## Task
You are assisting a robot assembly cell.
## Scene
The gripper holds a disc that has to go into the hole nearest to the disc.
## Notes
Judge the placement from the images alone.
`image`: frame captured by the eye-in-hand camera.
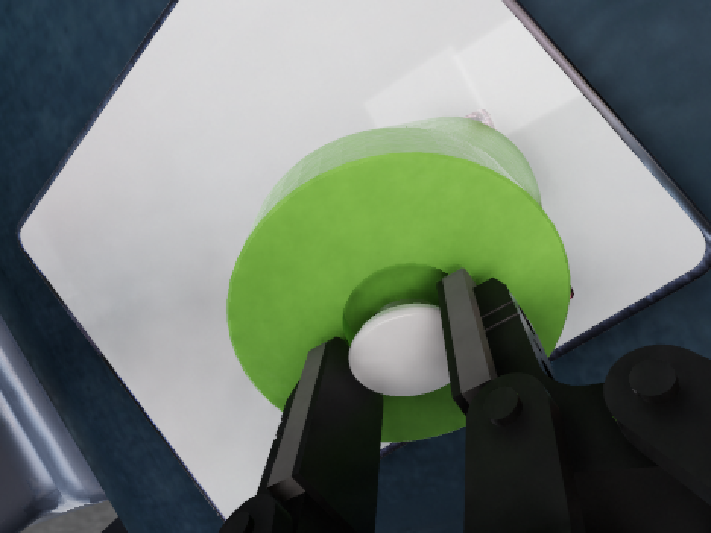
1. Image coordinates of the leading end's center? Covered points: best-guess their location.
x=407, y=327

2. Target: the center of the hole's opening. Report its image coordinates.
x=406, y=318

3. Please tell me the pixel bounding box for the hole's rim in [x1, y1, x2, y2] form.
[342, 263, 468, 368]

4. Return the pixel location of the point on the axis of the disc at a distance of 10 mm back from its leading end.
x=412, y=361

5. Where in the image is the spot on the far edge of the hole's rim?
x=415, y=367

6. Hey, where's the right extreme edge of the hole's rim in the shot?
x=467, y=306

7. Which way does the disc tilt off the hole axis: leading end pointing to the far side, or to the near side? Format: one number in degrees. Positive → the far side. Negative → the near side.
-9

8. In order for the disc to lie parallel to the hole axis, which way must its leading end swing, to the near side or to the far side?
far side

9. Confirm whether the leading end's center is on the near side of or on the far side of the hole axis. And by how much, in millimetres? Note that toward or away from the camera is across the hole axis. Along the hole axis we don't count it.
near side, 0.1 mm

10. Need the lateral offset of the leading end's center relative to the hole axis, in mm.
0.2 mm
